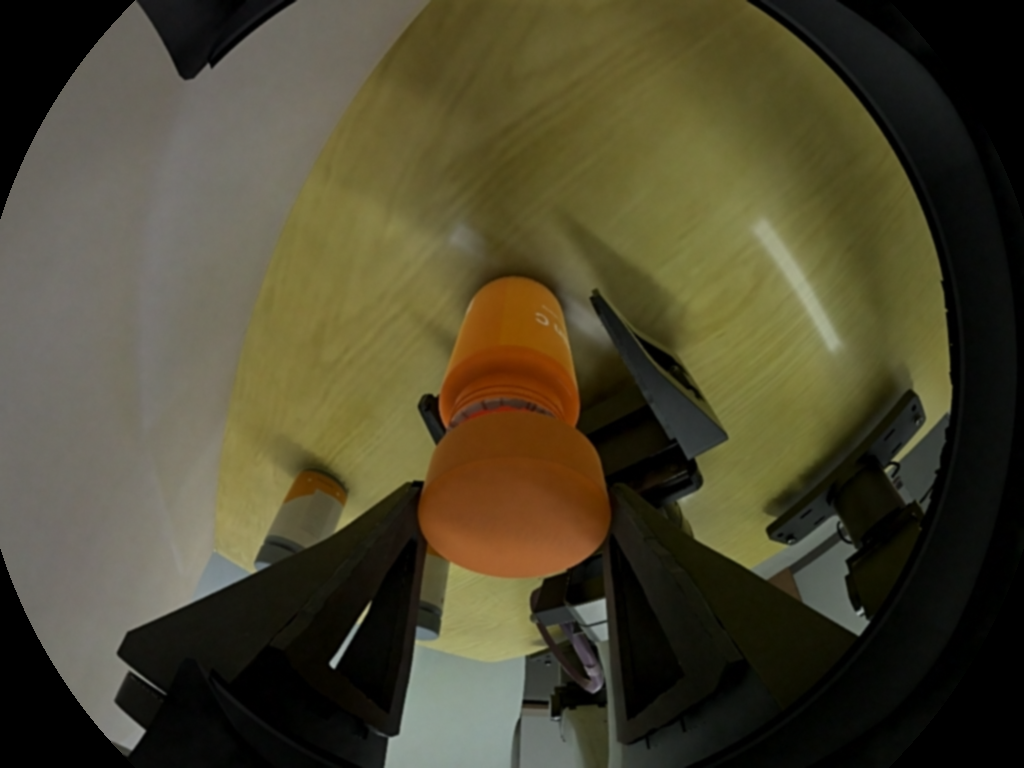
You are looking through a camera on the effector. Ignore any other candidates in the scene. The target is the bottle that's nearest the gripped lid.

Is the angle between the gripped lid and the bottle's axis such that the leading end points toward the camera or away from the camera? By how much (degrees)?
Away, 5°
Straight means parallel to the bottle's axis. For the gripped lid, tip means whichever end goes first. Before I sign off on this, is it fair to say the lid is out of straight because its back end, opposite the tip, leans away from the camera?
No
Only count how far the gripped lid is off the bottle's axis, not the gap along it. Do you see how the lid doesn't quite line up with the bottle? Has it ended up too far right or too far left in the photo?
It's ended up too far right.
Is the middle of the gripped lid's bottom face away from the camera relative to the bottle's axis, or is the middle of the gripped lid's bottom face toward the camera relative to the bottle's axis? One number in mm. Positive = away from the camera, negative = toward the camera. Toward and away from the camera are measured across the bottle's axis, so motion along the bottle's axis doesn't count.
-1.8
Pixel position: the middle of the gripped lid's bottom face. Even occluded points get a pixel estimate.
(515, 481)
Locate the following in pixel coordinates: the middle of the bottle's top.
(506, 448)
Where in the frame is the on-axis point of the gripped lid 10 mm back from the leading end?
(514, 507)
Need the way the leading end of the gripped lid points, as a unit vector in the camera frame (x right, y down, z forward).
[0.02, -0.49, 0.87]
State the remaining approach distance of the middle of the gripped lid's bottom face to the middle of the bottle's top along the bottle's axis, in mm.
15.3 mm
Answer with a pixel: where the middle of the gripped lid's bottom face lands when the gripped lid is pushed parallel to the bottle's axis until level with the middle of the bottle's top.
(516, 445)
